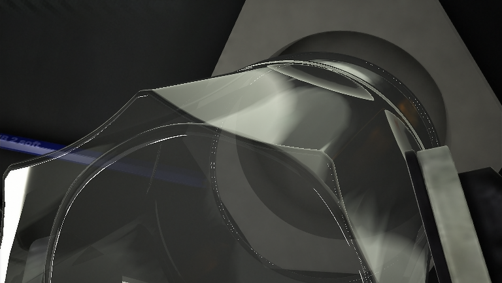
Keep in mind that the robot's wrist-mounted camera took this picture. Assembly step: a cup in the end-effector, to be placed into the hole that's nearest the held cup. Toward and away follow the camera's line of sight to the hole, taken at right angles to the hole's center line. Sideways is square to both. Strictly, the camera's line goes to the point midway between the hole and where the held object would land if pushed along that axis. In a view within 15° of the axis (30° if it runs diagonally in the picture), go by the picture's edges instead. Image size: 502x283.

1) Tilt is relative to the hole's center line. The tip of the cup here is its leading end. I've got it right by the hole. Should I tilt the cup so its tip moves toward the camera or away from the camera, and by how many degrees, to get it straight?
Tip toward the camera, 6°

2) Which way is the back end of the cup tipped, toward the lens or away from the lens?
Toward the lens

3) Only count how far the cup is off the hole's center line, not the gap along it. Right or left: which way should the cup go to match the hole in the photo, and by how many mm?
Right, 0.9 mm

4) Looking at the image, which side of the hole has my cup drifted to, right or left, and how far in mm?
Left, 0.9 mm

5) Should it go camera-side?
Yes.

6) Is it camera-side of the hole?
No.

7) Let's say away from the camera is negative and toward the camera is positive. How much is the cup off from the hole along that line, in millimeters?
-3.9 mm

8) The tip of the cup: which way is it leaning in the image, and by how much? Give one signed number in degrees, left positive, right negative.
-4°

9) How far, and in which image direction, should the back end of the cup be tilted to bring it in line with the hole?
4° to the right
